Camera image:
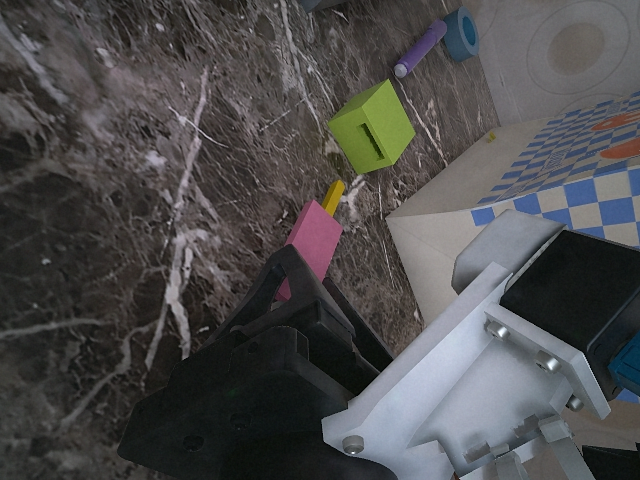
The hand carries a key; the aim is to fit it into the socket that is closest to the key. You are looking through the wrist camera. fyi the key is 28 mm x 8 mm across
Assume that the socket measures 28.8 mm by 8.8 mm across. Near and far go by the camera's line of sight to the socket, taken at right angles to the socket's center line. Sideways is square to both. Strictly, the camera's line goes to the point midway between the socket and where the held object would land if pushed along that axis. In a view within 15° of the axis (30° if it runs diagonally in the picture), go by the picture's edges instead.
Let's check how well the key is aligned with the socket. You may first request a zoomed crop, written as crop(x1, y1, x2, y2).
crop(240, 100, 420, 280)
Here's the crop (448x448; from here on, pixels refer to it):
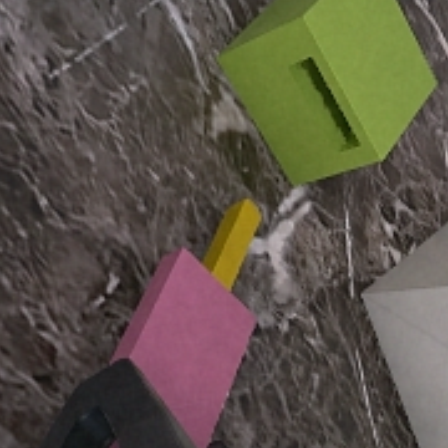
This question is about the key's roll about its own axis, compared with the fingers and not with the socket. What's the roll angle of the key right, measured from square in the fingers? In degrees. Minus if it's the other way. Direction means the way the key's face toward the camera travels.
-6
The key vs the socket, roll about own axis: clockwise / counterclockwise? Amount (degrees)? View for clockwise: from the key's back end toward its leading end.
counterclockwise, 6°
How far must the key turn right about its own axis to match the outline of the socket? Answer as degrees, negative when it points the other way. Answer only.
6
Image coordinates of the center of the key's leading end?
(247, 206)
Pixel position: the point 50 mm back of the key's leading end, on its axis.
(186, 344)
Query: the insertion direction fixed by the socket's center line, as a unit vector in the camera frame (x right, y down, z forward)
[0.50, -0.67, 0.55]
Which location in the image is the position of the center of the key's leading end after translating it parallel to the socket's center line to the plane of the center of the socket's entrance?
(303, 137)
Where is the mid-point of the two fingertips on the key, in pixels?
(158, 421)
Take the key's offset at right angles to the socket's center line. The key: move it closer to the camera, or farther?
Closer
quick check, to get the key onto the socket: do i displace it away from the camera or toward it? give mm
toward the camera, 13.5 mm
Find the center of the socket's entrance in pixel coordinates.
(324, 106)
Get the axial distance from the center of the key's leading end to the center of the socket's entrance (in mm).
34.7 mm
